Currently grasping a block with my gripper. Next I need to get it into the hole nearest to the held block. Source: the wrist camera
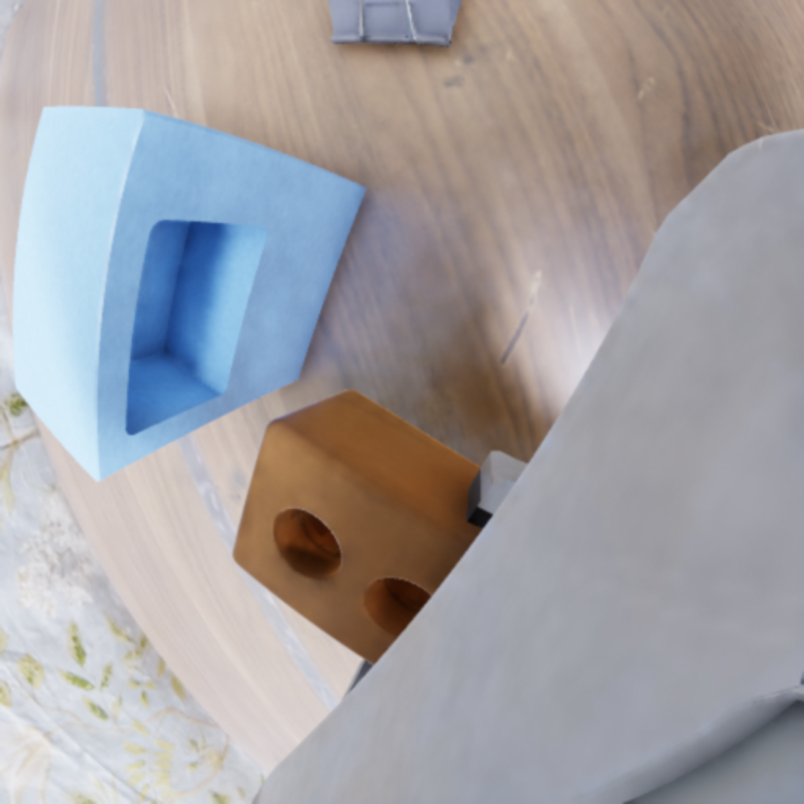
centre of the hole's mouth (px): (194, 325)
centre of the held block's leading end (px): (285, 471)
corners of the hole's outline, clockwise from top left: (152, 219), (270, 227), (225, 393), (125, 438)
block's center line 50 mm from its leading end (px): (426, 568)
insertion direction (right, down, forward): [-0.87, -0.46, 0.15]
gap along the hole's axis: 35 mm
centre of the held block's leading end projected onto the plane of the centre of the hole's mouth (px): (201, 415)
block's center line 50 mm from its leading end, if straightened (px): (433, 557)

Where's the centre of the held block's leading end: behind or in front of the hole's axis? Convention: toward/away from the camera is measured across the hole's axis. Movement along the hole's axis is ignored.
behind

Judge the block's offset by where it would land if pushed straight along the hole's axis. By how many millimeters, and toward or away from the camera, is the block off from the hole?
28 mm away from the camera.

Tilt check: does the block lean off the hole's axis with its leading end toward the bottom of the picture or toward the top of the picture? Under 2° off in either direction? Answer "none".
up

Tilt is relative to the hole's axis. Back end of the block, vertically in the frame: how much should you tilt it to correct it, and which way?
4°, up

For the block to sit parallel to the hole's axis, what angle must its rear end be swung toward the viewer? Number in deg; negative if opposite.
-3
